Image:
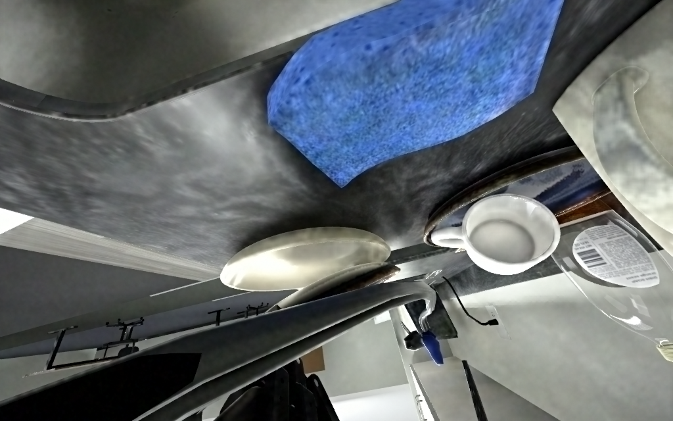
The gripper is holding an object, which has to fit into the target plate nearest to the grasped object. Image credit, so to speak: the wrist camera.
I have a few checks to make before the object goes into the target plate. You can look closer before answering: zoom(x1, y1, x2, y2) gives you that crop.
zoom(180, 90, 500, 410)
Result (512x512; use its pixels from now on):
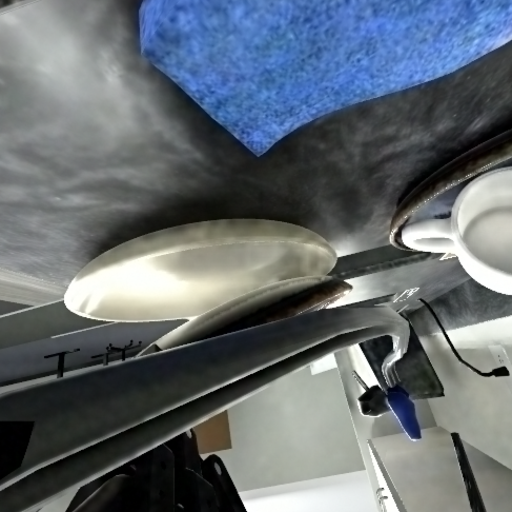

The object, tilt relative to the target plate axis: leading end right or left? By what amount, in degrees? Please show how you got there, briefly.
Leading end at [217, 327]
10 mm back along its center line: [222, 338]
If it were straight, that would be at [218, 339]
The difference has a component of 3.4 px right
At about 1.24 px/mm, that's 3.4 / 1.24 = 2.7 mm
Its back end leans asin(2.7 / 10) = 16° that way, so its leading end points left
Answer: Left, 16°

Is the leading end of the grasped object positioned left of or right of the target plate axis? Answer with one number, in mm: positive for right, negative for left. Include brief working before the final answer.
Leading end at [217, 327], target plate at [211, 291]
Gap along the axis ≈ 30.2 mm
Pushed straight in, it lands at [212, 290]
Its miss has a component of 1.5 px right
Scale that way ≈ 1.15 px/mm
Offset = 1.5 / 1.15 = 1.3 mm
Answer: +1.3

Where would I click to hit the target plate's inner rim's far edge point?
[214, 313]

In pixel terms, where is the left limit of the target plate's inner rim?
[79, 313]

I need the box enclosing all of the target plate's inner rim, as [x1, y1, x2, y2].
[70, 242, 333, 321]

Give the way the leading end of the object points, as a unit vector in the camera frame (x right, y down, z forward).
[-0.45, -0.78, 0.43]

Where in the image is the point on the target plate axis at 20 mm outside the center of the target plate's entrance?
[214, 314]

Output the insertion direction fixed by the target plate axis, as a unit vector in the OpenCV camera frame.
[-0.18, -0.86, 0.48]
